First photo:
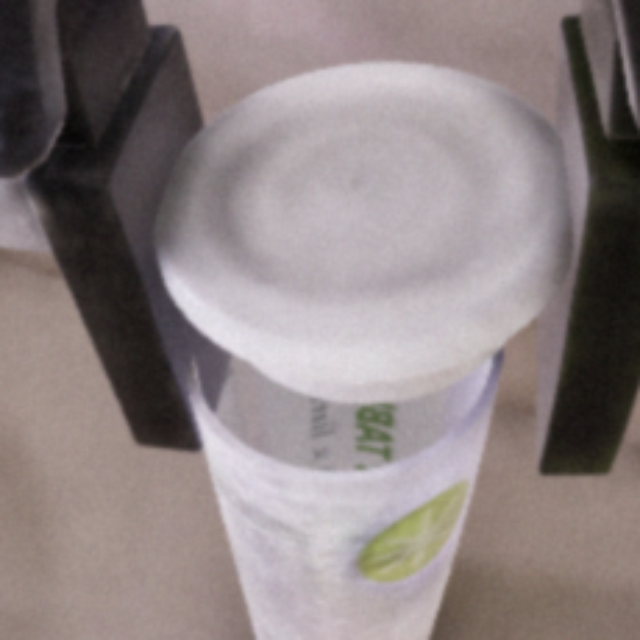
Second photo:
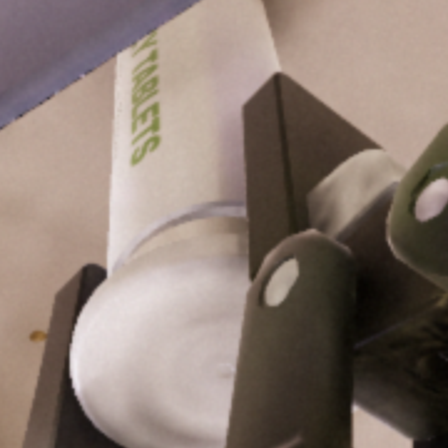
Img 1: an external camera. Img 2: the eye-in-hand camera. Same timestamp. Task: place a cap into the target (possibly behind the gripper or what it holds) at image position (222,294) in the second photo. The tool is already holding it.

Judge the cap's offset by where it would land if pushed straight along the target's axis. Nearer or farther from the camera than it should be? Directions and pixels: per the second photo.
nearer
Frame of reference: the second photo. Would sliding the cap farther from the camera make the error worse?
No
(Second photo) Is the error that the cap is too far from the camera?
No
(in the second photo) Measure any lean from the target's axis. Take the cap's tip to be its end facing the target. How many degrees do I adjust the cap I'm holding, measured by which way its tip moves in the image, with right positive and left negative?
-4.0°
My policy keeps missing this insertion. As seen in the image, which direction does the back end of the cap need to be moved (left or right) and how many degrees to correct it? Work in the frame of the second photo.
Right, 4.0 degrees
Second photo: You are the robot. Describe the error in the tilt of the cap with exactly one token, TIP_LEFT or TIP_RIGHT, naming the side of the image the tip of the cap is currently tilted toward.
TIP_RIGHT
